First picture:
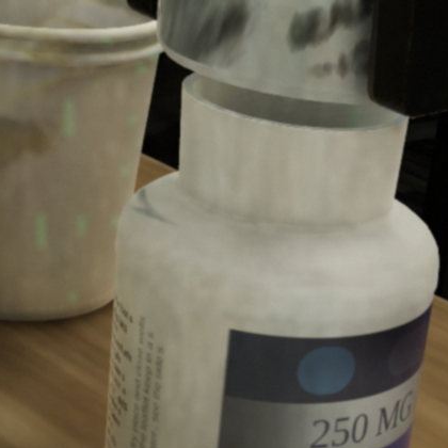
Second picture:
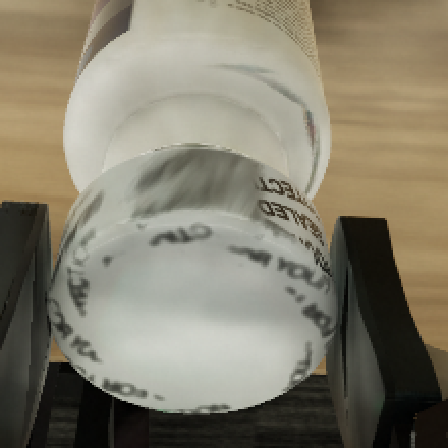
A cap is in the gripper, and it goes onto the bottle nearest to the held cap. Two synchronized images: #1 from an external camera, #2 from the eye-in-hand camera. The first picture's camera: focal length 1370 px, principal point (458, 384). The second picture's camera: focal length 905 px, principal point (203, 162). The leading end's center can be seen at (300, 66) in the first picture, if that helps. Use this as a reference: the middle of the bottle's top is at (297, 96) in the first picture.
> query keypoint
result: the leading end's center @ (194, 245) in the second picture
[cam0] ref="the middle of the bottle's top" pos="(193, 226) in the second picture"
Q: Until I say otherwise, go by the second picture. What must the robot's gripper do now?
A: It's lined up and straight, so push it straight on.
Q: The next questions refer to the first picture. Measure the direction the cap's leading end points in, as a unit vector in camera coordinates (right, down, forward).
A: [-0.17, 0.89, 0.42]
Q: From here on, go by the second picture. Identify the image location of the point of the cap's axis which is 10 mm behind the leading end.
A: (192, 293)
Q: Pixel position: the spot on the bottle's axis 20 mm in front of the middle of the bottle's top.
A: (189, 321)
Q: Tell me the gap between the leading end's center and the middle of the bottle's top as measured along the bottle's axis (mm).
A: 4.1 mm
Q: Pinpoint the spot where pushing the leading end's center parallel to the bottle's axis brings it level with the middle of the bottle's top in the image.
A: (194, 228)
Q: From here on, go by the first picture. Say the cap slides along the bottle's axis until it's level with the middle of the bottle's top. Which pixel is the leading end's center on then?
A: (297, 95)
